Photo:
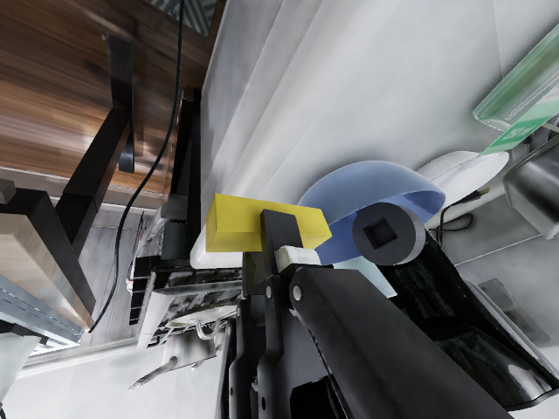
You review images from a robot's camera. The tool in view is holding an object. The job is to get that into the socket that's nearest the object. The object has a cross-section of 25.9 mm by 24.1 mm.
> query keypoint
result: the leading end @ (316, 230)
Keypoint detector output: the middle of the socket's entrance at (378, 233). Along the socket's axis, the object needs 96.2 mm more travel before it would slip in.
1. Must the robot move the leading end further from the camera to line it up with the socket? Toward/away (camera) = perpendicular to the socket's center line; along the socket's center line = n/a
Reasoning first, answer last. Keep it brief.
Leading end at (316, 230), socket at (378, 233)
Gap along the axis ≈ 96.2 mm
Pushed straight in, it lands at (382, 233)
Its miss has a component of 3.4 px nearer to the camera
Scale that way ≈ 0.93 px/mm
Offset = 3.4 / 0.93 = 3.7 mm
Final answer: yes
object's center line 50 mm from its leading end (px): (259, 226)
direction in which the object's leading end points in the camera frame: [0.85, 0.11, 0.52]
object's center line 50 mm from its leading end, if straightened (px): (258, 227)
